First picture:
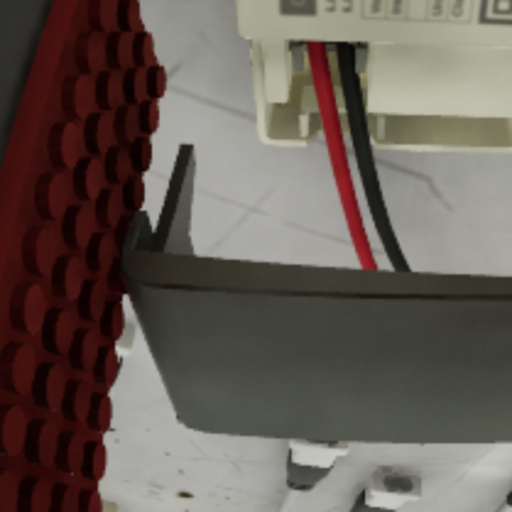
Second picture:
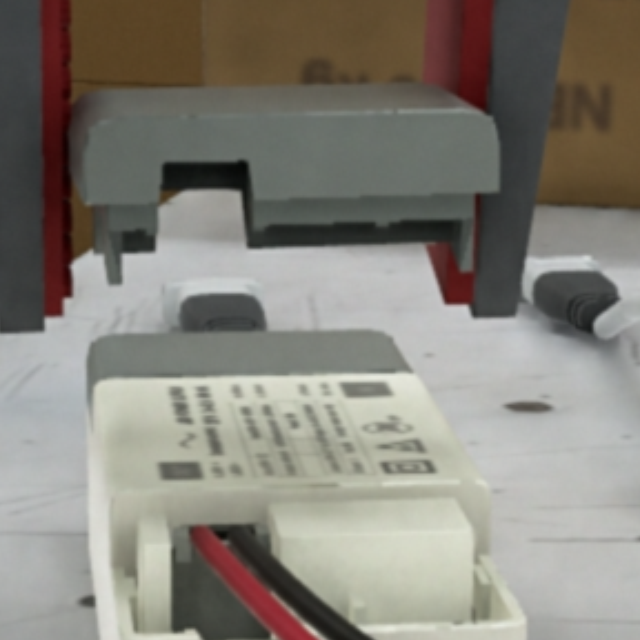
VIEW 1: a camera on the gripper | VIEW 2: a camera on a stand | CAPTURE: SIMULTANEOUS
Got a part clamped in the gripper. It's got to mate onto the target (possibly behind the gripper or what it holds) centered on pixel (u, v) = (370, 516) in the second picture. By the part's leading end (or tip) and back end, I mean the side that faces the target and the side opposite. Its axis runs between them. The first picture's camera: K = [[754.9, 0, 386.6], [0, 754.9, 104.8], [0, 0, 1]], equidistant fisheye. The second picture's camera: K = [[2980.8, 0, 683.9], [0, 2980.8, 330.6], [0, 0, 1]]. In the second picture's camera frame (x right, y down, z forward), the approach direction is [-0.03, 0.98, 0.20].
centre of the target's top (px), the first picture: (446, 78)
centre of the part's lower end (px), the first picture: (369, 229)
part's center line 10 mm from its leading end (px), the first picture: (365, 308)
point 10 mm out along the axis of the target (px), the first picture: (451, 129)
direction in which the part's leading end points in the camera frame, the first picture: [0.02, -0.61, 0.79]
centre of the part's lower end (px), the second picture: (279, 266)
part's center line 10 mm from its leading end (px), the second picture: (277, 168)
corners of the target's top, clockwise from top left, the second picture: (267, 503), (456, 497), (476, 529), (280, 536)
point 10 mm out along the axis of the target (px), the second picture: (371, 422)
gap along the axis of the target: 26.3 mm
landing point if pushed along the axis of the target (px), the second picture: (279, 518)
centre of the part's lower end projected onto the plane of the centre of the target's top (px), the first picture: (373, 74)

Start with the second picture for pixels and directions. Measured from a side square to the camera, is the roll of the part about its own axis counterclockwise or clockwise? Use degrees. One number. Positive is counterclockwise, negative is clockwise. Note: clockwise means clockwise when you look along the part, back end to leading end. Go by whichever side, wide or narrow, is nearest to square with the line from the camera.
7

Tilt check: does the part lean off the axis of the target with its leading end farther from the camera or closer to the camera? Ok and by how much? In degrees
1° closer

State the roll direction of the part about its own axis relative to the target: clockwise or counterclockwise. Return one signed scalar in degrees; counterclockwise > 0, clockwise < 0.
1

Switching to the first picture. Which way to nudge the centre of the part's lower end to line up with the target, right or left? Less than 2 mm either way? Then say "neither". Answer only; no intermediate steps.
right

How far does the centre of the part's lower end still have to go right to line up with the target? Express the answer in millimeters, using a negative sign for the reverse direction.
9.3
